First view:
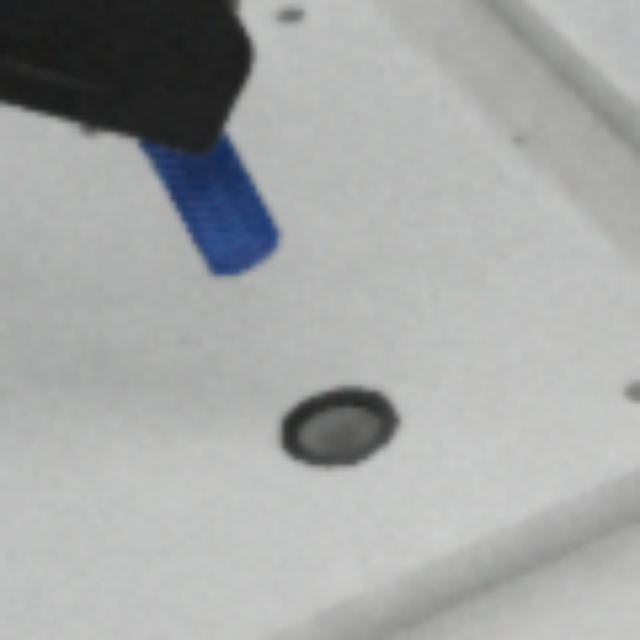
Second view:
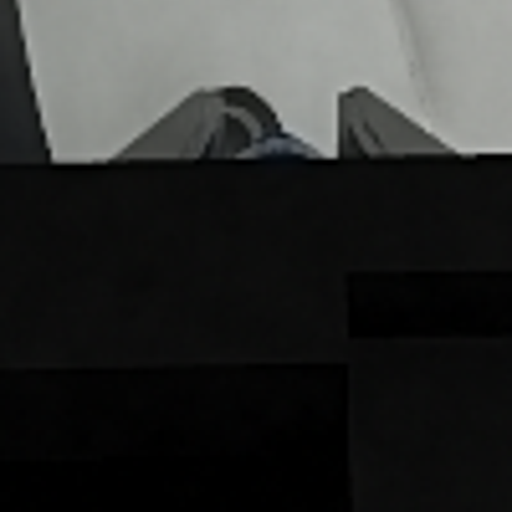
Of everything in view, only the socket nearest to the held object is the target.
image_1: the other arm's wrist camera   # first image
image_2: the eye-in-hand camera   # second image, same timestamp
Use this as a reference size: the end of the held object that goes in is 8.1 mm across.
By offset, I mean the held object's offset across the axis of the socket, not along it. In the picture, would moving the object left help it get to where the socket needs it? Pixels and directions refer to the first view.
No
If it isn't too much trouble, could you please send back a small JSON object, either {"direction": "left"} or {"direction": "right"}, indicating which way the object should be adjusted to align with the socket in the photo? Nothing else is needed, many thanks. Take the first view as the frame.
{"direction": "right"}
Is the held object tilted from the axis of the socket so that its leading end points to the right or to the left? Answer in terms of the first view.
right
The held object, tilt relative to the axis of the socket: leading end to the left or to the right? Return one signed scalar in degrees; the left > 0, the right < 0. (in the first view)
-11.8
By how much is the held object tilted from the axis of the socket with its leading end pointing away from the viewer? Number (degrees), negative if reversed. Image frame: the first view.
-10.0
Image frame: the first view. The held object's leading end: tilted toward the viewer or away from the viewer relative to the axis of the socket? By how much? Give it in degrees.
10.0° toward
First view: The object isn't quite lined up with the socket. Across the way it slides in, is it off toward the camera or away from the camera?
toward
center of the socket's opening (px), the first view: [338, 426]
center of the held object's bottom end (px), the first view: [245, 253]
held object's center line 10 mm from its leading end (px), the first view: [203, 172]
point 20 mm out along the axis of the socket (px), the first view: [304, 282]
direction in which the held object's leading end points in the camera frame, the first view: [0.27, 0.79, 0.55]
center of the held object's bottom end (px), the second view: [279, 176]
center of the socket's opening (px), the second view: [230, 145]
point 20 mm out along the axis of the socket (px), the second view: [257, 128]
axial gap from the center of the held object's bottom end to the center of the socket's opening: 26.2 mm
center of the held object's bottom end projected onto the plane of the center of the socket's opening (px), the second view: [241, 193]
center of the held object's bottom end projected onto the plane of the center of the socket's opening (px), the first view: [293, 445]
